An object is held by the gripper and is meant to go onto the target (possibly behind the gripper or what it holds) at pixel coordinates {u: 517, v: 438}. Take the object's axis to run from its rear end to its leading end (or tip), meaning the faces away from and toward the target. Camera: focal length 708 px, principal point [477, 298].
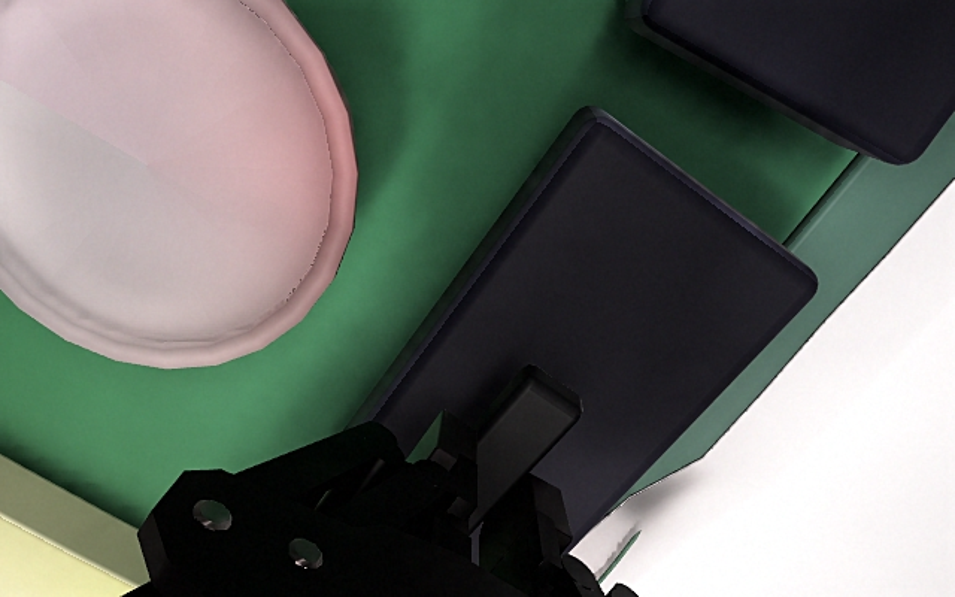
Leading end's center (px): [479, 462]
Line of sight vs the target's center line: 32°
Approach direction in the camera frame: [0.07, -0.35, 0.93]
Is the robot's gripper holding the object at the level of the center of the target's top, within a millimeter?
No
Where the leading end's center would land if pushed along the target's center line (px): [484, 420]
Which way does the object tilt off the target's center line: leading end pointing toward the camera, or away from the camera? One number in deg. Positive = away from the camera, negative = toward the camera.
-3
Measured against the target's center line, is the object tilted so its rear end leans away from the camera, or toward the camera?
Away
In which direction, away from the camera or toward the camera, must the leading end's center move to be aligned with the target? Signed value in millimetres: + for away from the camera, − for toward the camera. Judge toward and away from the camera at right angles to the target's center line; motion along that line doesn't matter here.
4.0
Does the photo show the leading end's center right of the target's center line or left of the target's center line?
Left
